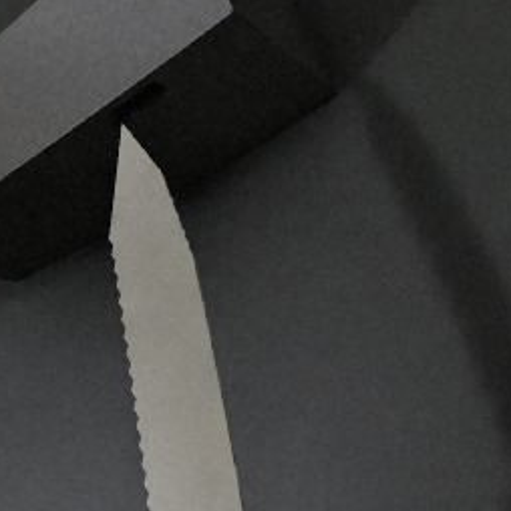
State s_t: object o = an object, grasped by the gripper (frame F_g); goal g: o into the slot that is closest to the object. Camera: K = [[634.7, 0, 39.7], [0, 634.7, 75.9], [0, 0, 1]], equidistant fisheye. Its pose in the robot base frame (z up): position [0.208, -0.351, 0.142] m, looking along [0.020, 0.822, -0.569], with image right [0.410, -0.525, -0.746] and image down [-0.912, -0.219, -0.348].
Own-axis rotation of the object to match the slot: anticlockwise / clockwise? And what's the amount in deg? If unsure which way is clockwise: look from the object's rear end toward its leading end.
15° anticlockwise
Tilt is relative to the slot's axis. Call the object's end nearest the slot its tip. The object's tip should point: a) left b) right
a
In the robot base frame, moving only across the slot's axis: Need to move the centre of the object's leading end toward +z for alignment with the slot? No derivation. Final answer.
no
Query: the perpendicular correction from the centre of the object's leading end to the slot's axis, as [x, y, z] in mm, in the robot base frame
[0.3, -0.3, -4.7]
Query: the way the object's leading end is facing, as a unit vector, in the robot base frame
[0.65, 0.75, -0.07]
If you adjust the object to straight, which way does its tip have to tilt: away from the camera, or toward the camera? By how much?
Toward the camera, 4 degrees
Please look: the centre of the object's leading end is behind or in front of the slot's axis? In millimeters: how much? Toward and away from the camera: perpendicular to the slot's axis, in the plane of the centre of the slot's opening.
4 mm in front
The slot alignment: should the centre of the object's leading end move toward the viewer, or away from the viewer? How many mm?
4 mm away
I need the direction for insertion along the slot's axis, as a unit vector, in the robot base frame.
[0.67, 0.75, 0.00]
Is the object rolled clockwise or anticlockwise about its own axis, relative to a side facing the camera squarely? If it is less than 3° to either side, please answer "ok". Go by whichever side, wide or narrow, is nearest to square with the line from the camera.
anticlockwise
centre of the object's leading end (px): [123, 124]
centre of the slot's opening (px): [133, 107]
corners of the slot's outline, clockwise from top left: [95, 122], [154, 81], [172, 90], [114, 130]
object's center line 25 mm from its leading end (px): [143, 227]
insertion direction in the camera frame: [-0.12, -0.77, 0.63]
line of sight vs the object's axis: 53°
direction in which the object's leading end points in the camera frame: [-0.08, -0.74, 0.67]
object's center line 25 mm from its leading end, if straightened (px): [147, 229]
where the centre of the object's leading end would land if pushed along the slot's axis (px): [118, 101]
